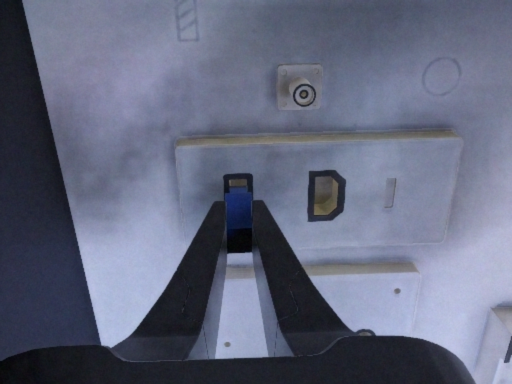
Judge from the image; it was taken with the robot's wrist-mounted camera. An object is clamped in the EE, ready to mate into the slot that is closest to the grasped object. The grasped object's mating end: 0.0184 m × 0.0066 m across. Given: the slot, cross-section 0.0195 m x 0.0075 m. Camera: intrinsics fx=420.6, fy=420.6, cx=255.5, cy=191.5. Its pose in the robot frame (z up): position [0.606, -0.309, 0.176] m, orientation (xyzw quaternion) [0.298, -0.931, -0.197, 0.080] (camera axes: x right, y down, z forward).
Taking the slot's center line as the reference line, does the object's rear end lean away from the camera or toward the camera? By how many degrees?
0°
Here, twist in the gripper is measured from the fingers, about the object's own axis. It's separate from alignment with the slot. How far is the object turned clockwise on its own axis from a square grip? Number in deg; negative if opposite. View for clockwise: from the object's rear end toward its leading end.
-2
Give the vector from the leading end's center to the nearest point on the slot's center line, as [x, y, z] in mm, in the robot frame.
[-1.5, 2.4, 0.0]
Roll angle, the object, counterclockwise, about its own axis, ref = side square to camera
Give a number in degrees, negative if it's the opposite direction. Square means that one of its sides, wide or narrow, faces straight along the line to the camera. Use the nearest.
2
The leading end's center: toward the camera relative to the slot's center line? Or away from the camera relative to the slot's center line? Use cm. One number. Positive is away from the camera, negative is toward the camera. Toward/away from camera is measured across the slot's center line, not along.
-0.28
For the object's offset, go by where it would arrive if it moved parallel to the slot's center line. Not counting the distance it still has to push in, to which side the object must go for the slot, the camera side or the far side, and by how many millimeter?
To the far side, 2.8 mm.
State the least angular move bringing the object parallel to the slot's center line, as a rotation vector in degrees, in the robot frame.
[0, 1, 0]
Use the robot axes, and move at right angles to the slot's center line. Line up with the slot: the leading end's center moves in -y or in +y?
+y
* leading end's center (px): [239, 206]
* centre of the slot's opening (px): [238, 200]
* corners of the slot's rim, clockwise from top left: [229, 179], [247, 178], [248, 220], [231, 220]
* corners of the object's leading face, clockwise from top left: [229, 186], [246, 185], [248, 226], [232, 227]
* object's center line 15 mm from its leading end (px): [239, 225]
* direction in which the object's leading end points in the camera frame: [-0.05, -0.42, 0.91]
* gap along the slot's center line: 1.19 cm
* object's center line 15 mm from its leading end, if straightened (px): [239, 225]
